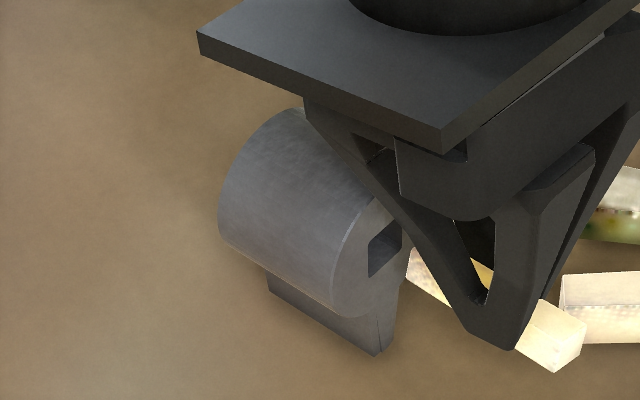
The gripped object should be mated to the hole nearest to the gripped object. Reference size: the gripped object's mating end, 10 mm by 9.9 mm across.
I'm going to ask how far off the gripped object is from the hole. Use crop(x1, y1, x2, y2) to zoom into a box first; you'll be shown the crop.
crop(350, 190, 460, 300)
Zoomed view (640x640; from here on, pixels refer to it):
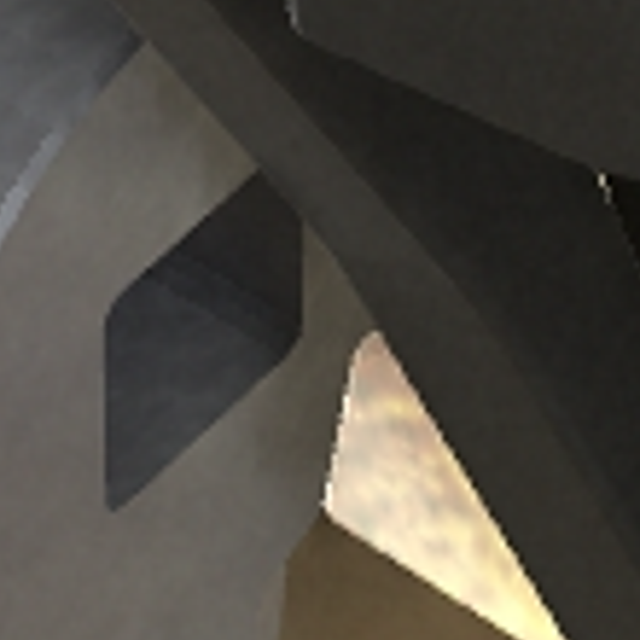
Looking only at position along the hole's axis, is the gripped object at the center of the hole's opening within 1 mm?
No
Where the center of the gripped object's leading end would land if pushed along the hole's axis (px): (271, 316)
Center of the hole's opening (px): (204, 325)
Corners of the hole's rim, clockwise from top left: (103, 303), (304, 128), (302, 347), (105, 521)
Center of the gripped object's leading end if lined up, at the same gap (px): (326, 397)
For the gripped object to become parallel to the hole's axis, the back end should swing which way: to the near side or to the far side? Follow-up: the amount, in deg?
Near side, 1°
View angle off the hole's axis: 64°
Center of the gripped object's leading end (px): (391, 387)
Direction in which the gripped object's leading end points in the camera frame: [-0.75, -0.46, 0.47]
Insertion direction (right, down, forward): [-0.75, -0.44, 0.48]
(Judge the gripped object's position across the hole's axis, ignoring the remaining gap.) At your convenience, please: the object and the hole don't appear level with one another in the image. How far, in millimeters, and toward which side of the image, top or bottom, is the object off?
Toward the top, 2 mm
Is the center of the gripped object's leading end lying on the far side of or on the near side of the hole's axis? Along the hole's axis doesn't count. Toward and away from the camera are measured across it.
Far side
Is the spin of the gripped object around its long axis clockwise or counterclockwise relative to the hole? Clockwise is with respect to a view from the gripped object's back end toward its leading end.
Clockwise
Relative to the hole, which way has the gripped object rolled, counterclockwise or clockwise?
Clockwise
